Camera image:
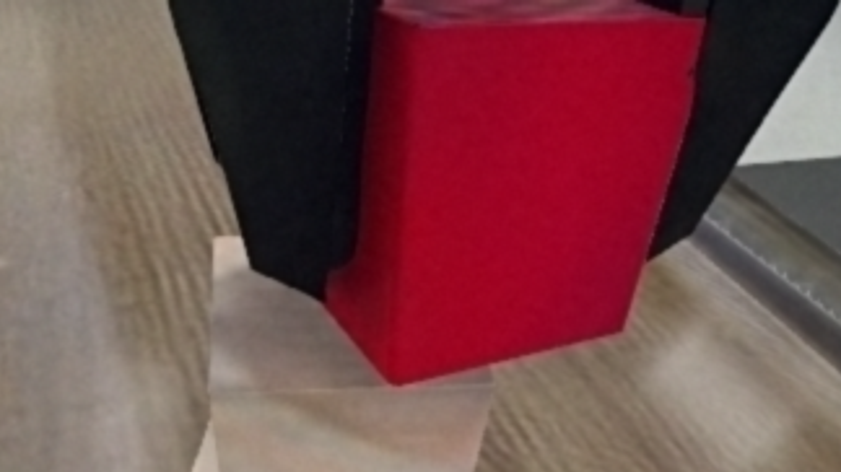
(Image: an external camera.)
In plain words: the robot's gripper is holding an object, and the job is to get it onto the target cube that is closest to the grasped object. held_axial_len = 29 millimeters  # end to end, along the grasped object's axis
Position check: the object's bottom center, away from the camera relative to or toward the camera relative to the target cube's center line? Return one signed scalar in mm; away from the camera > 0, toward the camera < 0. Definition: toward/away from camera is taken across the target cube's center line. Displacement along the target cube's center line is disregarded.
0
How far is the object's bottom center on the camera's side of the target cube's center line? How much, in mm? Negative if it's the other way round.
0
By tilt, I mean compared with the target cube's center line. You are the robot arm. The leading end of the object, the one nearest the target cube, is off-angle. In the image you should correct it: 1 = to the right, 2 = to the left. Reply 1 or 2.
2
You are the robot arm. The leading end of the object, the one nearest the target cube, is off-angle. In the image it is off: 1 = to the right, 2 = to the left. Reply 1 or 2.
1
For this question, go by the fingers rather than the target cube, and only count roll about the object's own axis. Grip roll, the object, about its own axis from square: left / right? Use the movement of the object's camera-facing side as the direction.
Right
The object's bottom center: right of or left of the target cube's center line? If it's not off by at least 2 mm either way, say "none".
Right
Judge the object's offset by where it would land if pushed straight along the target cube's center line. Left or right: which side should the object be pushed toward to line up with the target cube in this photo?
left
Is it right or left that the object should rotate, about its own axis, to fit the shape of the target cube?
Left
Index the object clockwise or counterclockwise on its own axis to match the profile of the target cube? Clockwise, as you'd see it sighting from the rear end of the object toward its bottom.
Clockwise
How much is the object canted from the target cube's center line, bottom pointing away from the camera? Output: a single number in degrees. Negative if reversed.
-7
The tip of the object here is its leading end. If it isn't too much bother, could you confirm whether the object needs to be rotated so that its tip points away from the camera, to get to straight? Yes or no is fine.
Yes
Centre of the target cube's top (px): (344, 301)
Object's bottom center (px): (448, 294)
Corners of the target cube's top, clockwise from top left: (212, 231), (446, 235), (499, 384), (205, 391)
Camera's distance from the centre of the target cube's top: 8.6 cm
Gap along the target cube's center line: 3 mm
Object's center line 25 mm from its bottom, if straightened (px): (490, 53)
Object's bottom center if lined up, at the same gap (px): (345, 280)
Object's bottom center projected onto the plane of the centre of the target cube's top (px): (444, 314)
